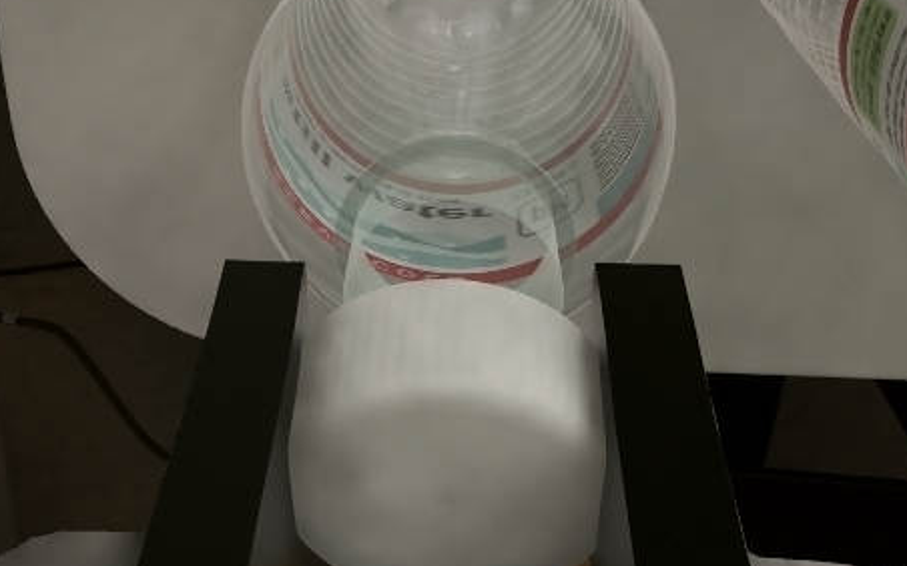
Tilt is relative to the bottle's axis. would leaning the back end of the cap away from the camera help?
no
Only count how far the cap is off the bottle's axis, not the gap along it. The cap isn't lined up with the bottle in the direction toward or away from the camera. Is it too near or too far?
Too near
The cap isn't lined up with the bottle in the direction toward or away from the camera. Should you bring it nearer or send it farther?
Farther
